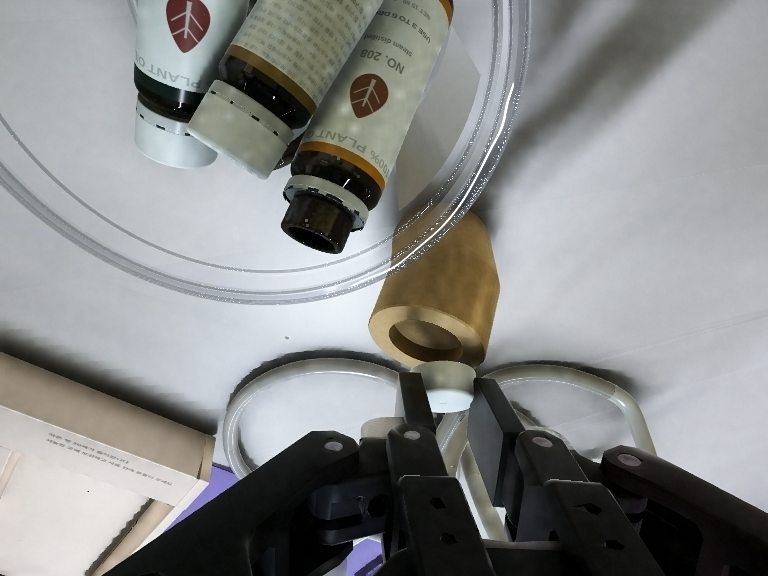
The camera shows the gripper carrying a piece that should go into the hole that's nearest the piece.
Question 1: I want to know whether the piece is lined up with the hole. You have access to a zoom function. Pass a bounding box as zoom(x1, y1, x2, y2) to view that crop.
zoom(360, 220, 590, 450)
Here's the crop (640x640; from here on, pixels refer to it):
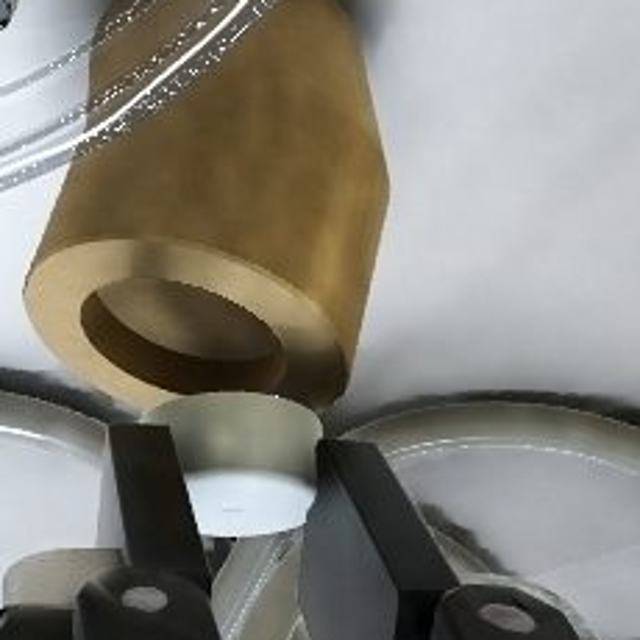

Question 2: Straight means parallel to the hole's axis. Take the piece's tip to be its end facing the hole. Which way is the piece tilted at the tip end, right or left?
Left

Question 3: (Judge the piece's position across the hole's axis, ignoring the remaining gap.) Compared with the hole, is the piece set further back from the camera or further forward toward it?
Further back

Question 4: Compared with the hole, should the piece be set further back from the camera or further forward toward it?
Further forward

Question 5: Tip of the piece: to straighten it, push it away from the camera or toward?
Away

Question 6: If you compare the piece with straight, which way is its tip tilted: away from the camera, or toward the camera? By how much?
Toward the camera, 4.1 degrees

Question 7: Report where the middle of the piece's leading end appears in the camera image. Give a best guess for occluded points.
(229, 427)

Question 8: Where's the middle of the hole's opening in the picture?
(181, 342)

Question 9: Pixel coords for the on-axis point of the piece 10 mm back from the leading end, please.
(231, 508)

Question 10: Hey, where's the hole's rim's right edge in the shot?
(285, 372)

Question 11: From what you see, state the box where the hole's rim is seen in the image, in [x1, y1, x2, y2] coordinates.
[79, 278, 286, 400]

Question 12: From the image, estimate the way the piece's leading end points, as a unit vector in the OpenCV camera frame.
[0.03, -0.85, 0.52]

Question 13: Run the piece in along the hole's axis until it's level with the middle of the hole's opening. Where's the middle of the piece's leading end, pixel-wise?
(243, 375)
